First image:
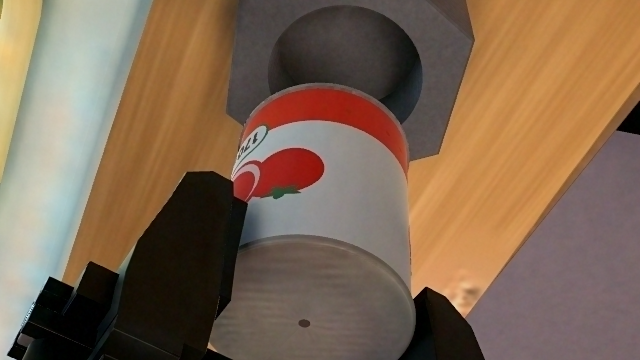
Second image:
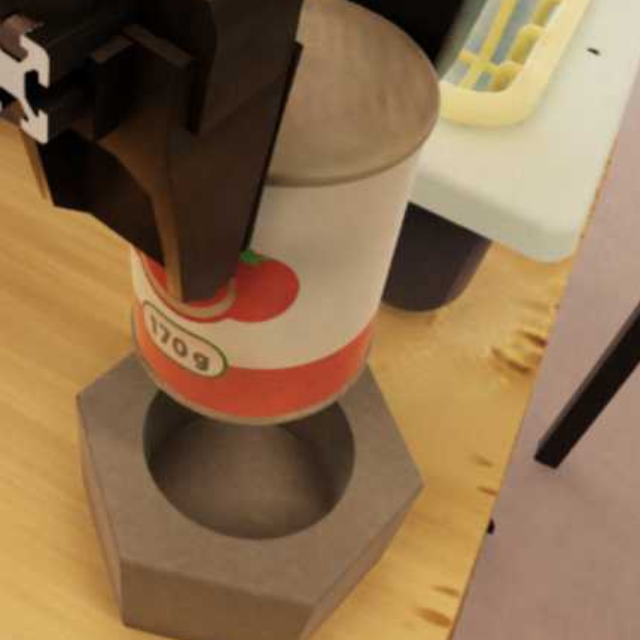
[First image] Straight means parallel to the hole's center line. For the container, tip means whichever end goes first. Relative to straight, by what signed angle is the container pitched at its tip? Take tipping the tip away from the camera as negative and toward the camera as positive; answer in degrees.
+4°
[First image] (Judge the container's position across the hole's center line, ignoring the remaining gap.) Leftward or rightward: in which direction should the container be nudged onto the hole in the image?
Rightward
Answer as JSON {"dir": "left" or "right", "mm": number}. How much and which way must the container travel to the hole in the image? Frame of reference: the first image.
{"dir": "right", "mm": 3.2}
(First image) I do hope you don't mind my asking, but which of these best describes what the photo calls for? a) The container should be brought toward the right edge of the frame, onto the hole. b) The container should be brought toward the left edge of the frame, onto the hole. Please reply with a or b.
a
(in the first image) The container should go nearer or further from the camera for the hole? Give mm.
Nearer, 4.6 mm.
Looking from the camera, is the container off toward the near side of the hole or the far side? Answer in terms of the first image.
Far side
